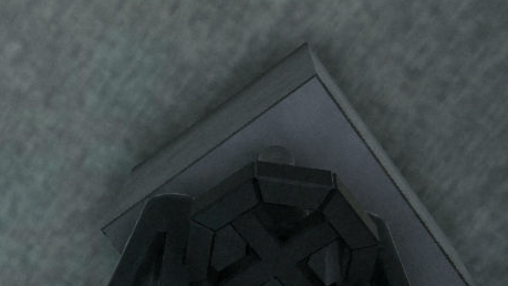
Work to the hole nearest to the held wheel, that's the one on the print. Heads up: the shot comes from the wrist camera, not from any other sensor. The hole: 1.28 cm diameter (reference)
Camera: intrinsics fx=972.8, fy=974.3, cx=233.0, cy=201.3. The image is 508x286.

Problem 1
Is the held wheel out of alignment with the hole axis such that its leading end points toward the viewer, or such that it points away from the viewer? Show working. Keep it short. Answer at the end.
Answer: If it were straight, the held wheel would be seen about 14° from end-on
It's seen about 25° from end-on
Its tail end leans 25 - 14 = 11° away from the viewer, so its leading end points toward the viewer
So: Toward
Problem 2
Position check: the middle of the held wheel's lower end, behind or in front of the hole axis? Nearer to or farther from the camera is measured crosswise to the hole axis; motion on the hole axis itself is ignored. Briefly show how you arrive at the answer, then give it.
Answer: Leading end at x=276, y=153, hole at x=261, y=218
Gap along the axis ≈ 2.7 mm
Pushed straight in, it lands at x=275, y=148
Its miss has a component of 69.9 px toward the viewer
Scale that way ≈ 7.26 px/mm
Offset = 69.9 / 7.26 = 9.6 mm
So: In front
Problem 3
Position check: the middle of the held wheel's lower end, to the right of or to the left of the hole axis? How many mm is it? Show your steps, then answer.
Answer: Leading end at x=276, y=153, hole at x=261, y=218
Gap along the axis ≈ 2.7 mm
Pushed straight in, it lands at x=275, y=148
Its miss has a component of 15.3 px to the right
Scale that way ≈ 7.52 px/mm
Offset = 15.3 / 7.52 = 2.0 mm
So: Right, 2.0 mm
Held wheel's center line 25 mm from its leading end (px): x=278, y=253
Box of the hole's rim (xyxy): [213, 172, 308, 263]
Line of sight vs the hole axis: 17°
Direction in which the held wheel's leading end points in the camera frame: [0.03, -0.47, 0.88]
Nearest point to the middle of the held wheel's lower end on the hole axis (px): x=261, y=224
